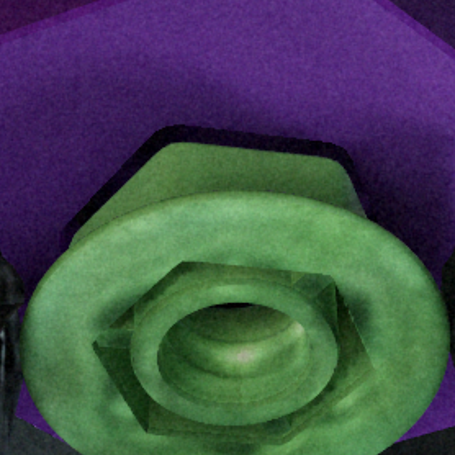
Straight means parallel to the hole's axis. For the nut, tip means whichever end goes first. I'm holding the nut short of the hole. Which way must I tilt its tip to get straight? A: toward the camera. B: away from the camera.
B

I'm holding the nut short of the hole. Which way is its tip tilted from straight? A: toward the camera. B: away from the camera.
A

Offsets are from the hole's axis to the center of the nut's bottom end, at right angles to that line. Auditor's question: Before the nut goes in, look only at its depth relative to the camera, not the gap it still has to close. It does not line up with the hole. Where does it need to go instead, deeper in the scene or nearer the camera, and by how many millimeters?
Deeper in the scene, 3 mm

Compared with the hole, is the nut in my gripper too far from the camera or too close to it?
It's too close to the camera.

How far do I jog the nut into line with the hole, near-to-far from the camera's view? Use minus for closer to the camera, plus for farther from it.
+3 mm
